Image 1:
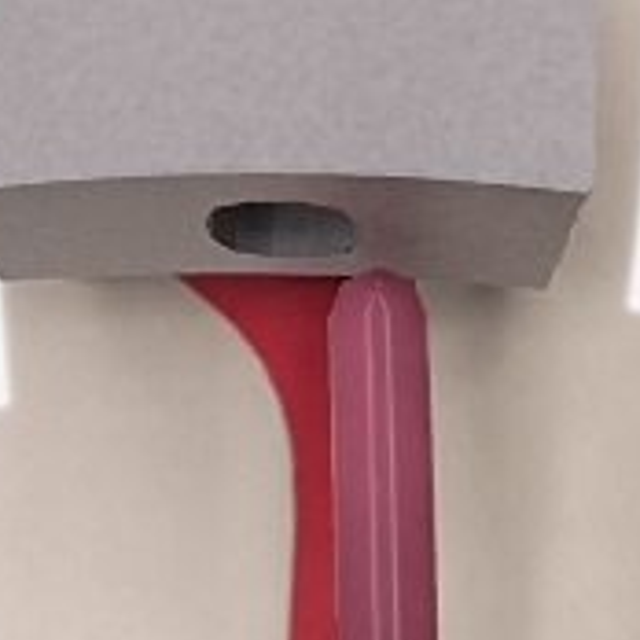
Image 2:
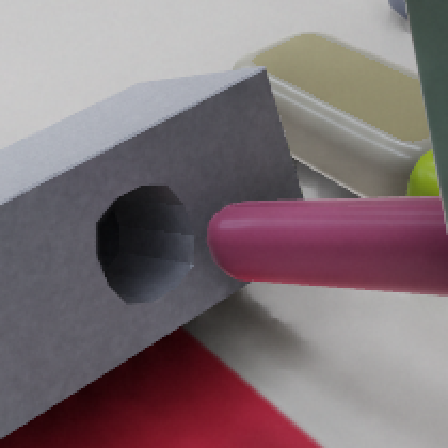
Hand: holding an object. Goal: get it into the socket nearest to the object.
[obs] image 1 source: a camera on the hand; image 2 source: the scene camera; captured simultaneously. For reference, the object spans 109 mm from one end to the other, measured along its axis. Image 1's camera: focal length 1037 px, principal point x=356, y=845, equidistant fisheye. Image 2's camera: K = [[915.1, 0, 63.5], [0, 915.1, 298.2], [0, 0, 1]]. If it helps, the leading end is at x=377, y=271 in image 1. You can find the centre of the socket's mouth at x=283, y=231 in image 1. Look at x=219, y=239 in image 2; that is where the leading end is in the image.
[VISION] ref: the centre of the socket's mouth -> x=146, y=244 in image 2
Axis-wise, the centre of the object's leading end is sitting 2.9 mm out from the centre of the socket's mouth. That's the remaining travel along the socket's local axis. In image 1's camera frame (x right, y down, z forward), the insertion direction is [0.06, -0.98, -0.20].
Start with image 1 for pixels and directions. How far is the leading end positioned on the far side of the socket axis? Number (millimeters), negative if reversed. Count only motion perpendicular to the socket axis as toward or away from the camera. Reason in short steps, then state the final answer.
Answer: Image 1: leading end at x=377, y=271, socket at x=283, y=231
Image 2: leading end at x=219, y=239, socket at x=146, y=244
Let g be the gap along the axis, d the offset away from image 1's camera, and s the offset to the right in image 1
s ≈ 9.7 mm
In image 1 it looks 3.5 mm out along the axis: 0.93 g + 0.38 d - 0.02 s = 3.5
In image 2 it looks -2.1 mm across the axis (down is positive): 0.89 d - 0.46 s = -2.1
Solving: g = 2.9 mm, d = 2.7 mm
=> +2.7

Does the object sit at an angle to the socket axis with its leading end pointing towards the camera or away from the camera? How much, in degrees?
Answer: Away, 2°

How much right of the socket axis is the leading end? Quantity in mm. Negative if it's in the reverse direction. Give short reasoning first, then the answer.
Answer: Leading end at x=377, y=271, socket at x=283, y=231
Gap along the axis ≈ 2.9 mm
Pushed straight in, it lands at x=378, y=246
Its miss has a component of 96.2 px right
Scale that way ≈ 9.94 px/mm
Offset = 96.2 / 9.94 = 9.7 mm
=> +9.7
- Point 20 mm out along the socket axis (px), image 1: x=268, y=417
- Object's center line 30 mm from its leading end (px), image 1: x=385, y=554
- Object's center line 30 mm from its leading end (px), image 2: x=405, y=243
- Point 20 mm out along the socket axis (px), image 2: x=242, y=258
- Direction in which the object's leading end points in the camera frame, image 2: [-0.54, -0.07, 0.84]
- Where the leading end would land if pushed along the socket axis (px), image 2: x=206, y=238

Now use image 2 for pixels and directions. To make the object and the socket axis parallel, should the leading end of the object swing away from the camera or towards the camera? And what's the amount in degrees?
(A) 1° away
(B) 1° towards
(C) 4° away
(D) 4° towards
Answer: C

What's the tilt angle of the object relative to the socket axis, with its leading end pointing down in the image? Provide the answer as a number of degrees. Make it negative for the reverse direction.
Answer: +4

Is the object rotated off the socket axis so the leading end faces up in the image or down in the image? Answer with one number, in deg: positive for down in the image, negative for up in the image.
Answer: +4

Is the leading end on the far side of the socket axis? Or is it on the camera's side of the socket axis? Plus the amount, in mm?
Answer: Far side, 9.9 mm

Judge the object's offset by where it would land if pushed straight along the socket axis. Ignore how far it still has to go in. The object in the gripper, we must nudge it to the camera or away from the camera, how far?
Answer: To the camera, 9.9 mm.
